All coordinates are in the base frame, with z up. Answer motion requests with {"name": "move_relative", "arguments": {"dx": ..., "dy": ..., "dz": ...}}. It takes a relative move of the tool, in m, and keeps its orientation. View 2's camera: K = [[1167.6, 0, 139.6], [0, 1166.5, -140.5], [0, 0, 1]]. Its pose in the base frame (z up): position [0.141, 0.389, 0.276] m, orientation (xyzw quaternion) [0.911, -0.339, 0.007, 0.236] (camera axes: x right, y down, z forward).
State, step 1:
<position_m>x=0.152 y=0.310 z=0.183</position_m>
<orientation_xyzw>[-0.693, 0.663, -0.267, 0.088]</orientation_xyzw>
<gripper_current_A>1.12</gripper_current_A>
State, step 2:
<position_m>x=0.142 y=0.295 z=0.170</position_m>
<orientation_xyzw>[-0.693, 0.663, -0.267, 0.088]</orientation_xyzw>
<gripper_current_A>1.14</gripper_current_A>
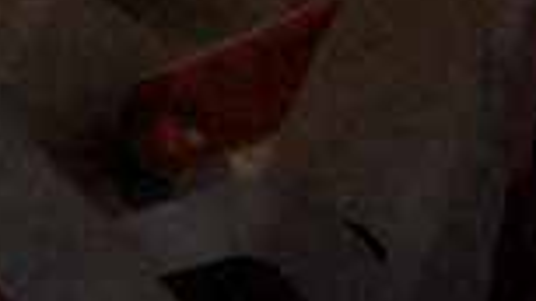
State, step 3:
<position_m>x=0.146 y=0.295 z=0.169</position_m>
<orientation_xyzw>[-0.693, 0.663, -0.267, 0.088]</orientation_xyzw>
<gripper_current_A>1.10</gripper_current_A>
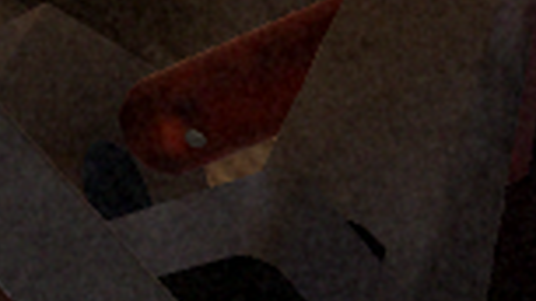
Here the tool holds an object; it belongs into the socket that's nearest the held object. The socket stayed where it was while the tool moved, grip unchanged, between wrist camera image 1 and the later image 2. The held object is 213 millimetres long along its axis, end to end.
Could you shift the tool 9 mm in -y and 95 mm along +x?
{"name": "move_relative", "arguments": {"dx": 0.095, "dy": -0.009, "dz": 0.000}}
